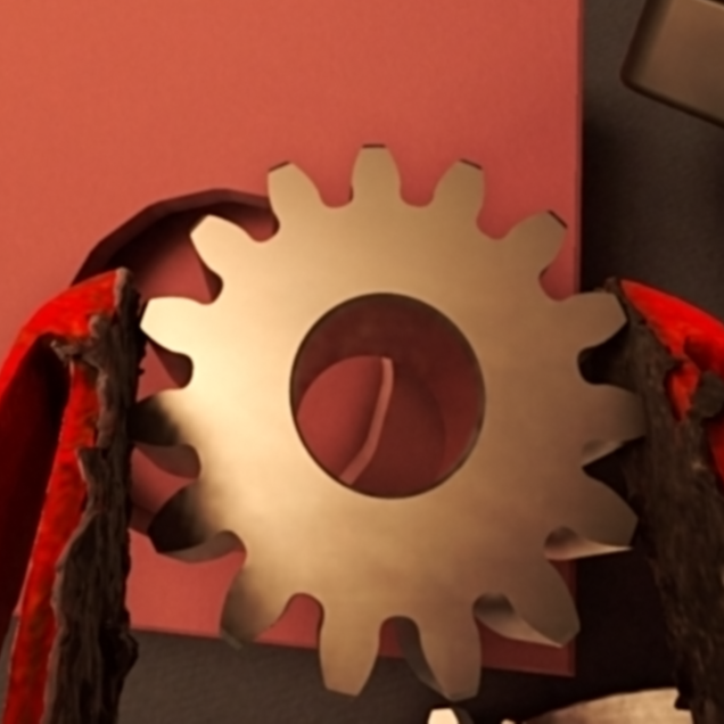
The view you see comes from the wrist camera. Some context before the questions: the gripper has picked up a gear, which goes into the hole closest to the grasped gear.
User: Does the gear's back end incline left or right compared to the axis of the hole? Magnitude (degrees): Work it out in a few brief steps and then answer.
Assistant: Leading end at (370, 434)
20 mm back along its center line: (382, 402)
If it were straight, that would be at (385, 456)
The difference has a component of 1.1 px left
At about 11.96 px/mm, that's 1.1 / 11.96 = 0.1 mm
Its back end leans asin(0.1 / 20) = 0° that way
=> 0 degrees
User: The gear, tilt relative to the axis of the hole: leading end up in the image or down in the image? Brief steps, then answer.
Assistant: Leading end at (370, 434)
20 mm back along its center line: (382, 402)
If it were straight, that would be at (385, 456)
The difference has a component of 53.7 px up in the image
At about 12.84 px/mm, that's 53.7 / 12.84 = 4.2 mm
Its back end leans asin(4.2 / 20) = 12° that way, so its leading end points down in the image
=> down
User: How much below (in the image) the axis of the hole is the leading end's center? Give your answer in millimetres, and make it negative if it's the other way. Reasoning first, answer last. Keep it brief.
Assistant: Leading end at (370, 434), hole at (219, 363)
Gap along the axis ≈ 27.9 mm
Pushed straight in, it lands at (356, 413)
Its miss has a component of 50.6 px down in the image
Scale that way ≈ 8.43 px/mm
Offset = 50.6 / 8.43 = 6.0 mm
=> 6.0
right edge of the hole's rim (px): (392, 363)
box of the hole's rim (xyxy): [48, 188, 392, 552]
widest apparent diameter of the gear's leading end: 454 px
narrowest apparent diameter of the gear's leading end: 417 px
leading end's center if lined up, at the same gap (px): (199, 371)
